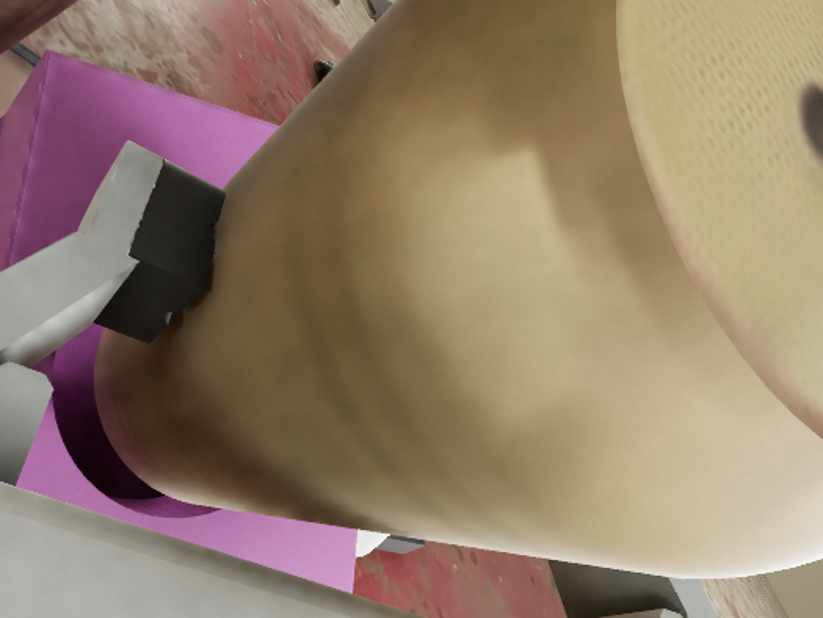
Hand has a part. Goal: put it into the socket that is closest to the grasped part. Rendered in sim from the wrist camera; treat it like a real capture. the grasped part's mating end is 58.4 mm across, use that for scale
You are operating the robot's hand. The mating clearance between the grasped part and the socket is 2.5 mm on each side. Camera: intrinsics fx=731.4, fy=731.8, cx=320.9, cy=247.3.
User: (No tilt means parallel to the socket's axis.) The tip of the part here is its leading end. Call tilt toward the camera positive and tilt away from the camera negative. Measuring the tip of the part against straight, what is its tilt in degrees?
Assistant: -4.0°
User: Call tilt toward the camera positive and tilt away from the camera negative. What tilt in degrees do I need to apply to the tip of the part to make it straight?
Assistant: +4.0°
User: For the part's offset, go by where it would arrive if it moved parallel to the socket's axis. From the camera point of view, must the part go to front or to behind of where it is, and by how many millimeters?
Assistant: To front, 3.4 mm
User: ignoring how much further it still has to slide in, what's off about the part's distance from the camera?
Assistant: it's too far
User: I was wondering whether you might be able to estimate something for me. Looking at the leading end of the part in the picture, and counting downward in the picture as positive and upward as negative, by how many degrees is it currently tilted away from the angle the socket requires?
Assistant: +8.1°
